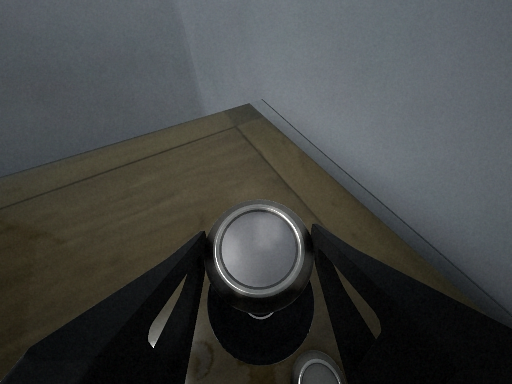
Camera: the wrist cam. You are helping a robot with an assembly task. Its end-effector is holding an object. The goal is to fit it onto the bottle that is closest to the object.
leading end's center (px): [258, 250]
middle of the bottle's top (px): [260, 293]
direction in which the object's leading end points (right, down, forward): [0.03, 0.51, 0.86]
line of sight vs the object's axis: 13°
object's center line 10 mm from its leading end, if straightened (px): [258, 244]
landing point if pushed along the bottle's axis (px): [258, 253]
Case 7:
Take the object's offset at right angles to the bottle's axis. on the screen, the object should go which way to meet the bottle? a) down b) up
a
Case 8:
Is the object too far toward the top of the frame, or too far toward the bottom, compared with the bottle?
Too far toward the top
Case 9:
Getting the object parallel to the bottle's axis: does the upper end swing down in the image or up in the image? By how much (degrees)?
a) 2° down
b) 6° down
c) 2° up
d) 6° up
d
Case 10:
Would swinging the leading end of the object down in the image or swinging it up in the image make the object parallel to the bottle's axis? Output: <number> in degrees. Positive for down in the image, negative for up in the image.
+6
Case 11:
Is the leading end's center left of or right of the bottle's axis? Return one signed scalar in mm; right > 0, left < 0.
-0.6
